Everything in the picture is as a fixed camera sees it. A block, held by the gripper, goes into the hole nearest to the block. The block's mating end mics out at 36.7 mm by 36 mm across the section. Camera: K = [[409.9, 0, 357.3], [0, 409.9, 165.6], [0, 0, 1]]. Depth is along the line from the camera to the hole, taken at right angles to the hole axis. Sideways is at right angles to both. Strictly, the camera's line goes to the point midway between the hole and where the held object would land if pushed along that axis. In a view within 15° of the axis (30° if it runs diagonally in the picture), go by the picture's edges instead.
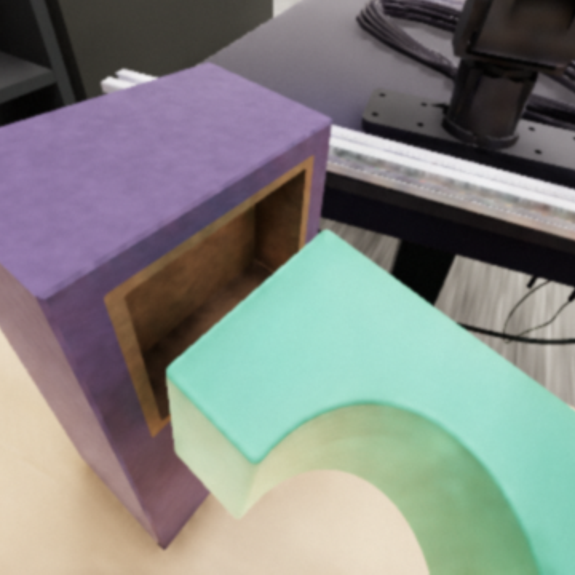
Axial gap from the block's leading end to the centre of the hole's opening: 8.5 mm
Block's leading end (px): [251, 335]

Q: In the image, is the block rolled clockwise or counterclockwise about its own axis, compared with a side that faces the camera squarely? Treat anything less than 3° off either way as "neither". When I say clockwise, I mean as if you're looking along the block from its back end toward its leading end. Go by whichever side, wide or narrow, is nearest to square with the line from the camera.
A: Clockwise
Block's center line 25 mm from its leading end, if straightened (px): [358, 417]
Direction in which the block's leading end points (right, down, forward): [-0.80, -0.52, 0.30]

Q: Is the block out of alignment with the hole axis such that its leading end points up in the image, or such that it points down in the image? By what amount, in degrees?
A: 4° up

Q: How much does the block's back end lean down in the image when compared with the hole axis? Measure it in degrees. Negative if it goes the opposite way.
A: 4
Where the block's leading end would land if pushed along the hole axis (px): [219, 311]

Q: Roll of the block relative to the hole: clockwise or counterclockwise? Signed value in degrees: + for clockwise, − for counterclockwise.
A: -1
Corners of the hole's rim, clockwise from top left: [123, 295], [306, 167], [295, 287], [161, 422]

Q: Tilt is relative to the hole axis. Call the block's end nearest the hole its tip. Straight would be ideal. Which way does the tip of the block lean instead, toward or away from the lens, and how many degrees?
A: Toward the lens, 6°

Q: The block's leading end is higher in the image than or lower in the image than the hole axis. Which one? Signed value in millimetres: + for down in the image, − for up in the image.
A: 5.1

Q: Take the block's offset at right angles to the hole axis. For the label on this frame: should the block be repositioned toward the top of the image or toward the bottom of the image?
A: Top
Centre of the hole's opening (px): [236, 290]
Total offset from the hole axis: 5.1 mm
